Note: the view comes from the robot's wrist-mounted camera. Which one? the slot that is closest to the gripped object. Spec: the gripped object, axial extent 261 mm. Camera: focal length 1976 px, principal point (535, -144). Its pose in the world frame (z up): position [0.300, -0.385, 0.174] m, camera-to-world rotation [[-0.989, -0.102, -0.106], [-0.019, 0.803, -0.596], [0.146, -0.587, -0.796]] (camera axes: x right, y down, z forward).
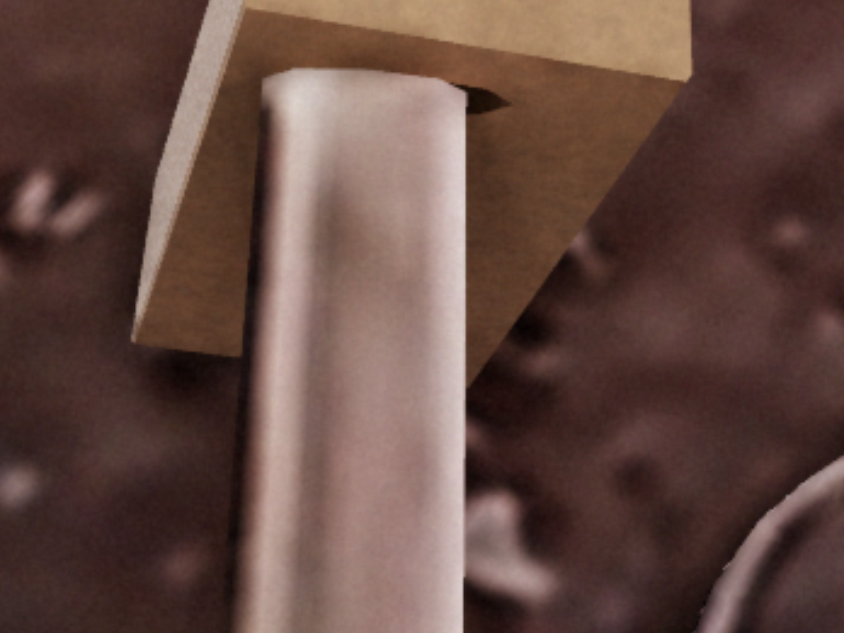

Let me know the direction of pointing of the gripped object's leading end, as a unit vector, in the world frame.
[0.03, -1.00, -0.02]

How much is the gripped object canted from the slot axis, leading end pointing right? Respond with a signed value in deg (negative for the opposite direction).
-2.0

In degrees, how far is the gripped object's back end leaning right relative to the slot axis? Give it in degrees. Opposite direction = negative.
+2.0

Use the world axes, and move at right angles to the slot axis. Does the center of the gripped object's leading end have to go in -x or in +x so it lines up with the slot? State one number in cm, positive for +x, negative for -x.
-0.31

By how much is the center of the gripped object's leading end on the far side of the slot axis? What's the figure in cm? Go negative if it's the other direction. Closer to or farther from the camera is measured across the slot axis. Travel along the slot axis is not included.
-0.21

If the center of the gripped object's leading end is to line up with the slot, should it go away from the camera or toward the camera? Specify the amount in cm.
Away, 0.21 cm

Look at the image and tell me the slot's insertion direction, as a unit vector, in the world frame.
[0.00, -1.00, 0.00]

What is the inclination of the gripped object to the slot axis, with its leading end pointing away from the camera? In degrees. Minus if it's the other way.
+1.0
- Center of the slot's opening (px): (407, 95)
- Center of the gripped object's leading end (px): (365, 85)
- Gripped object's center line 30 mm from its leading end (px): (347, 520)
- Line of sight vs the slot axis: 60.5°

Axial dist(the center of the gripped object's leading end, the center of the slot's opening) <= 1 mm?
Yes
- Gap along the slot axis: 0.06 cm
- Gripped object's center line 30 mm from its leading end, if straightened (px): (329, 523)
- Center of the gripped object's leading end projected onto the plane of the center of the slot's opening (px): (365, 77)
